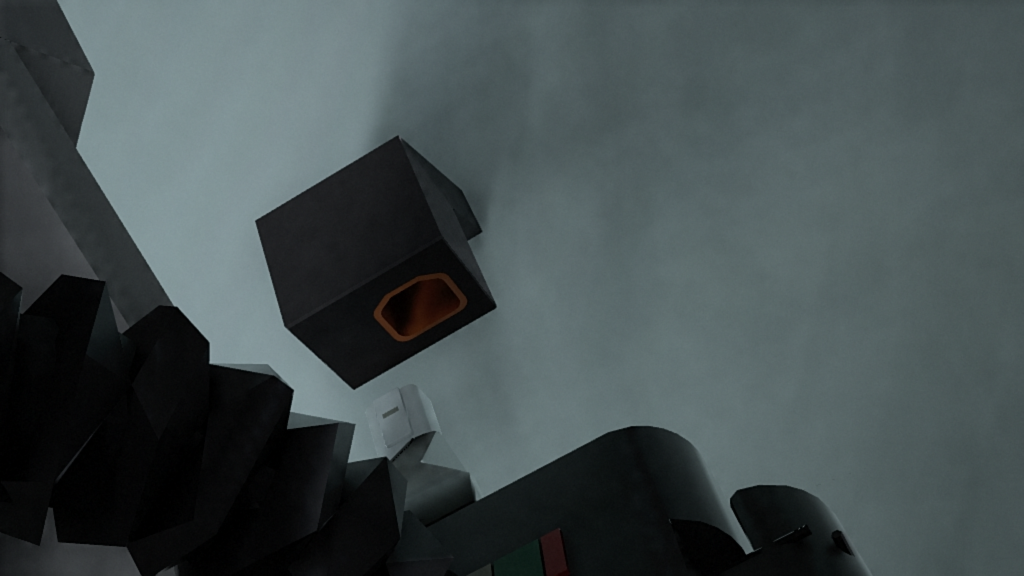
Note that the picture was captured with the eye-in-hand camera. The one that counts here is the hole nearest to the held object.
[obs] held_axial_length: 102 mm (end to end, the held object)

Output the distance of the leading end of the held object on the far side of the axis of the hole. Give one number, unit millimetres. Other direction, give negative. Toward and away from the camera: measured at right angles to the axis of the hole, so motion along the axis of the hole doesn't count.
+13.1
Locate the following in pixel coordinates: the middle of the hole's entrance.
x=421, y=307
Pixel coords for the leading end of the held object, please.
x=398, y=406
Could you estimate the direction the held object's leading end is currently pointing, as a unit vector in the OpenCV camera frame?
[-0.30, -0.67, 0.68]
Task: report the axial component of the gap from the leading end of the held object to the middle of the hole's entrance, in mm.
7.5
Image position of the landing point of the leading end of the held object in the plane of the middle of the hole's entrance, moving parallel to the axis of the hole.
x=386, y=373
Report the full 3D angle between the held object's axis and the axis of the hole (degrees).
3
